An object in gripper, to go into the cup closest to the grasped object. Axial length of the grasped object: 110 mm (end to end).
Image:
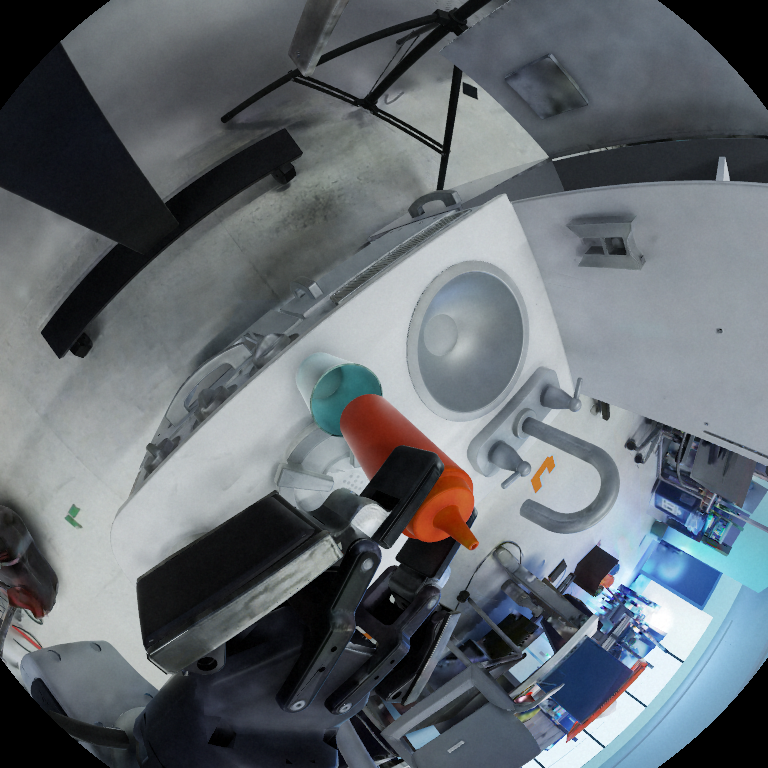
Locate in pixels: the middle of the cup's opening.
[348, 401]

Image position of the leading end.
[366, 420]

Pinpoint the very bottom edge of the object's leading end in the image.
[366, 444]

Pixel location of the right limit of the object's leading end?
[392, 416]

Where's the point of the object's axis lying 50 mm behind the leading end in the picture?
[401, 462]

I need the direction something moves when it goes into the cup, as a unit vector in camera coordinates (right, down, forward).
[-0.44, -0.25, 0.86]

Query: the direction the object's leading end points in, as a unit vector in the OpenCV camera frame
[-0.37, -0.31, 0.88]

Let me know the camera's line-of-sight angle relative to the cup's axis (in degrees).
27 degrees

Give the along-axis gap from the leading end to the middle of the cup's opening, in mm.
9 mm

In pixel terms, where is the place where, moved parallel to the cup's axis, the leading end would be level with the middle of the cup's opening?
[360, 414]

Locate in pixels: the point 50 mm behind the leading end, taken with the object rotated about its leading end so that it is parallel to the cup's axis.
[408, 456]

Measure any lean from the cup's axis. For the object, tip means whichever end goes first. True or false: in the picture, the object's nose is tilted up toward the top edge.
True

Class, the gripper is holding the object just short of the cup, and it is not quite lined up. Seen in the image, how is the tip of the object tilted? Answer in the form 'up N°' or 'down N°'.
up 3°

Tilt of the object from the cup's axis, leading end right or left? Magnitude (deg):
Right, 4 degrees

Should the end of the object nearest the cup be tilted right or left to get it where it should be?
left

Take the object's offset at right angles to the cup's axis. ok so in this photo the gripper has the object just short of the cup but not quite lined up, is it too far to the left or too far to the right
too far to the right

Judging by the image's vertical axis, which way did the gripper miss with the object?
Down

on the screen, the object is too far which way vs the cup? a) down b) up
a
